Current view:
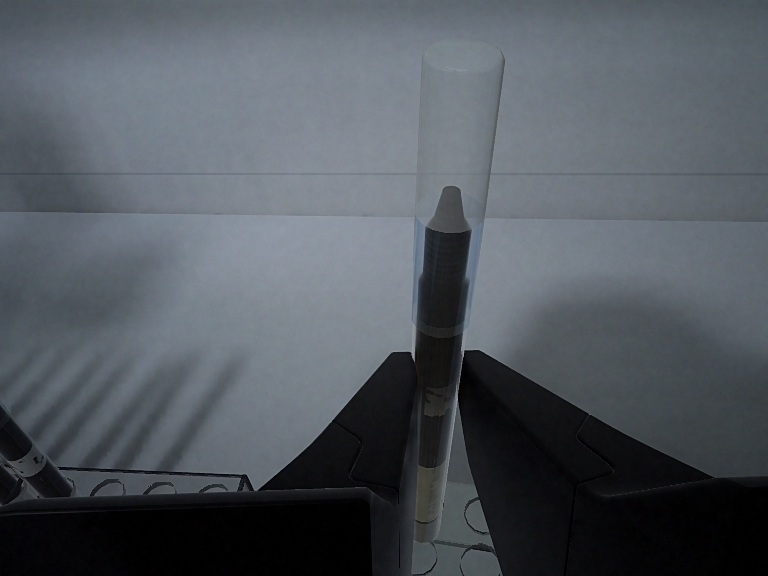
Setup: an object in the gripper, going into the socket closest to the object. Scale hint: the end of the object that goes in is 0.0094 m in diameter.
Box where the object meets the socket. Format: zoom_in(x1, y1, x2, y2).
zoom_in(350, 420, 500, 570)
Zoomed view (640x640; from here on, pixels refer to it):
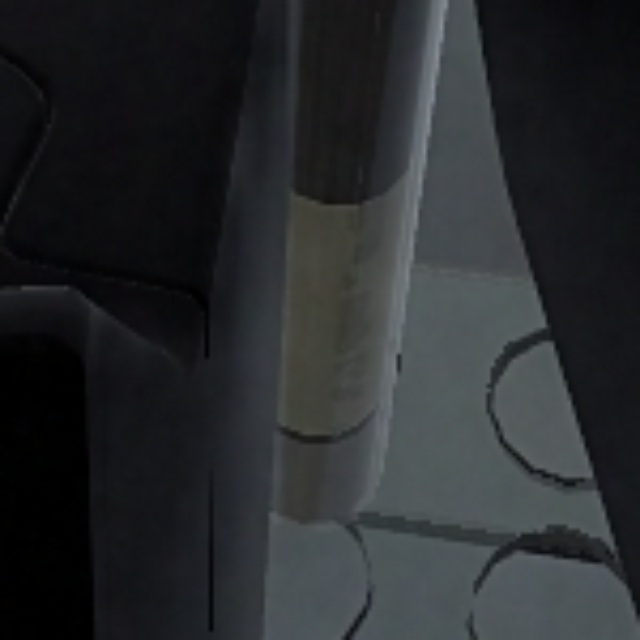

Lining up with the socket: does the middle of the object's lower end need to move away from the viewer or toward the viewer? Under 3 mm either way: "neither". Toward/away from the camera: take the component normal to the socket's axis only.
neither

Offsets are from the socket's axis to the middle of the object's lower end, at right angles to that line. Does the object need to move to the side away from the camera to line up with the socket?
Yes

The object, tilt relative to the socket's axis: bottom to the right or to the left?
left

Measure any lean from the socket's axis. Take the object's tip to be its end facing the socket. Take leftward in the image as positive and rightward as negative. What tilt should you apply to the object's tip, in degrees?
-5°

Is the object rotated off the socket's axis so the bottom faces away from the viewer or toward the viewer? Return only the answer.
away

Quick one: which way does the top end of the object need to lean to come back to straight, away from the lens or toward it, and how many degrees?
Away from the lens, 3°

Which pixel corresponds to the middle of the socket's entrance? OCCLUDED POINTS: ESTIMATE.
[286, 572]

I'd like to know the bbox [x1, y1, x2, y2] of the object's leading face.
[236, 387, 382, 532]

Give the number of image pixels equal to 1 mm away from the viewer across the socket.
14.5

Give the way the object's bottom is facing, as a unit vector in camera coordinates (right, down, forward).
[0.01, 0.72, 0.70]

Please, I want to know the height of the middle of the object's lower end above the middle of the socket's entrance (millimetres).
18.3 mm

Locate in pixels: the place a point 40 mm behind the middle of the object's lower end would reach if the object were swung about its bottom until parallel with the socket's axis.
[267, 118]

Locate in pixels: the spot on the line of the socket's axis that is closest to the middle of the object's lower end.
[268, 453]

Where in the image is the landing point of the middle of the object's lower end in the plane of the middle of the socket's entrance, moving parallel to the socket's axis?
[324, 578]
